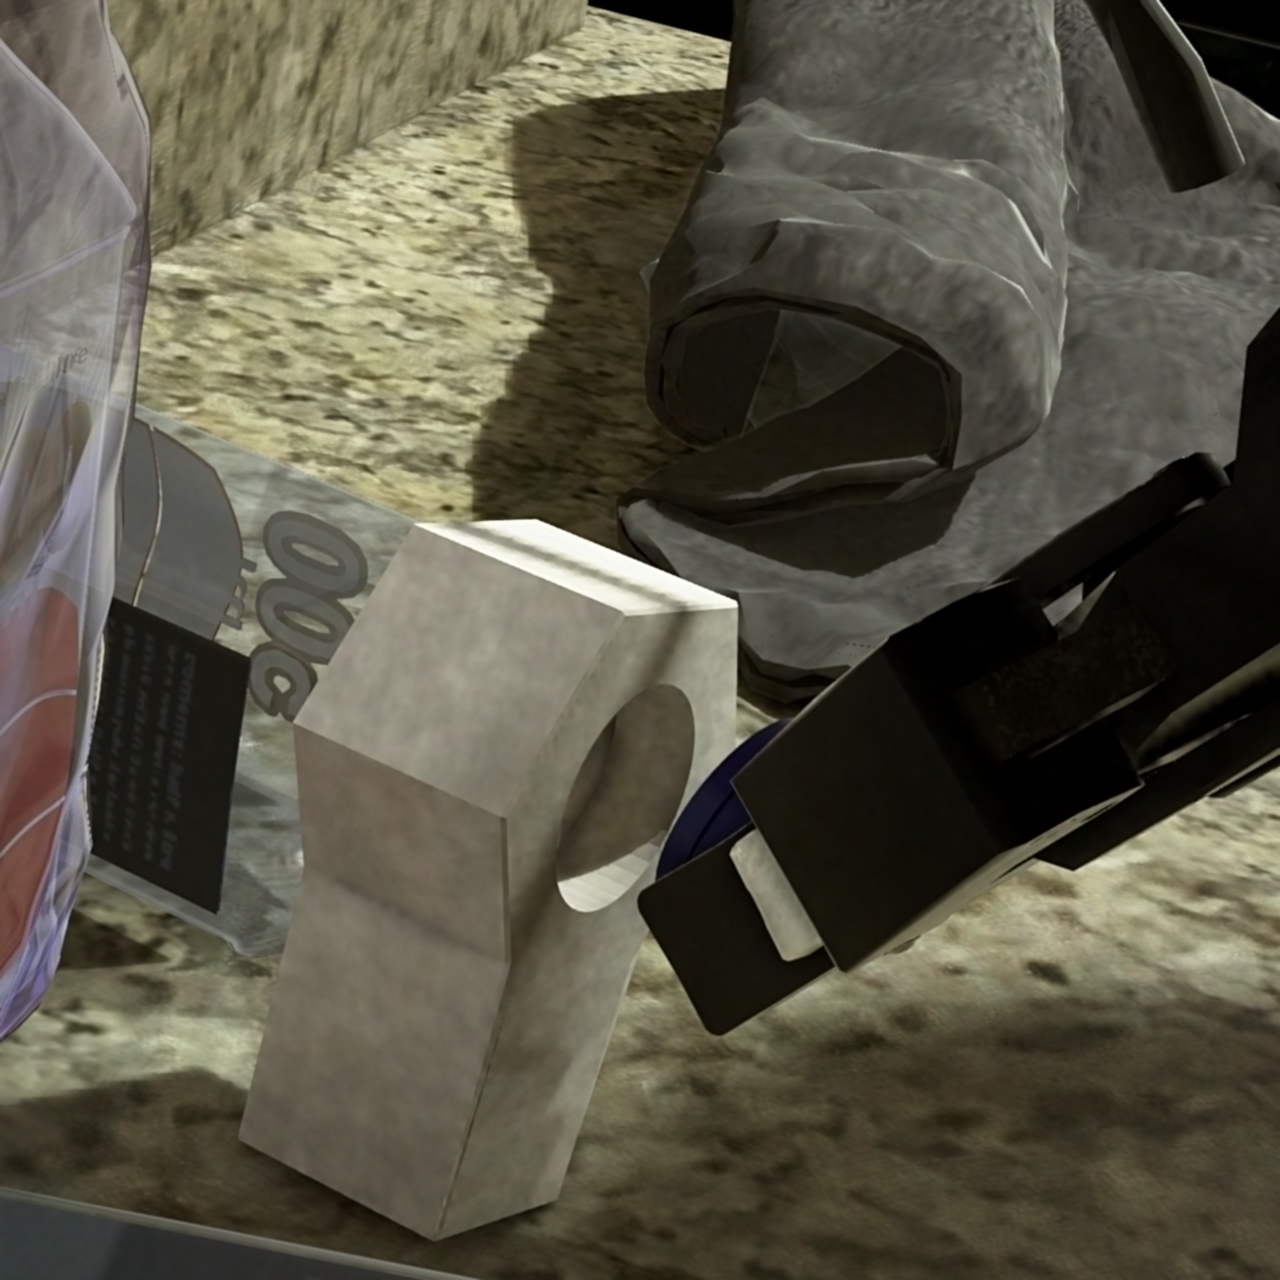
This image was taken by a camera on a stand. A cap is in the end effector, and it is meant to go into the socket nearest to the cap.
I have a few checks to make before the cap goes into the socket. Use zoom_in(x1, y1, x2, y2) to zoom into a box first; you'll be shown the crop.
zoom_in(470, 560, 920, 1010)
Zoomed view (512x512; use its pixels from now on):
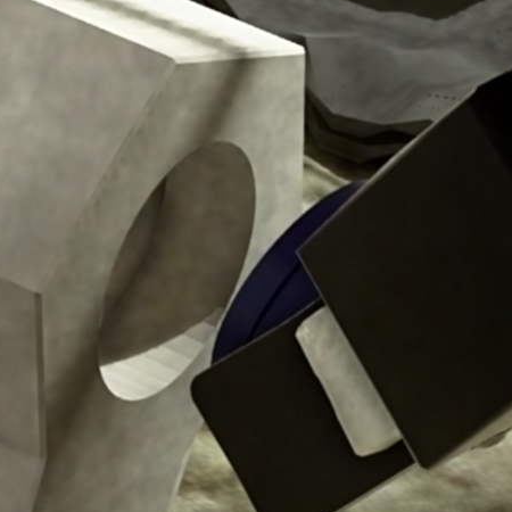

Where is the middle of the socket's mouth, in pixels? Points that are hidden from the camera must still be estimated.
(178, 271)

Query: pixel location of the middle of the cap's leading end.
(301, 286)

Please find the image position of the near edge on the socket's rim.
(120, 246)

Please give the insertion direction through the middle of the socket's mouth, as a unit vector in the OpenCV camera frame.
[-0.82, -0.35, 0.45]

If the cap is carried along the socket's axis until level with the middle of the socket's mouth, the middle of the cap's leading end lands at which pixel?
(212, 247)

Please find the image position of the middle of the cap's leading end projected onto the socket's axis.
(268, 310)

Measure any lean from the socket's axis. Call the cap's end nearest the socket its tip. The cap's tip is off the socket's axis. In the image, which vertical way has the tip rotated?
Up

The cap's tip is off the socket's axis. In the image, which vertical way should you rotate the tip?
Down

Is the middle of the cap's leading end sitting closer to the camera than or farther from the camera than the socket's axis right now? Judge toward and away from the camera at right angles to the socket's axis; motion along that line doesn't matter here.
farther

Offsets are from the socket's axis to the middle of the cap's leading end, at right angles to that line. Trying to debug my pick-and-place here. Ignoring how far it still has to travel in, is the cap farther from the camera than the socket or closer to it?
Farther

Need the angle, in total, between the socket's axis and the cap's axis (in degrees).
14 deg
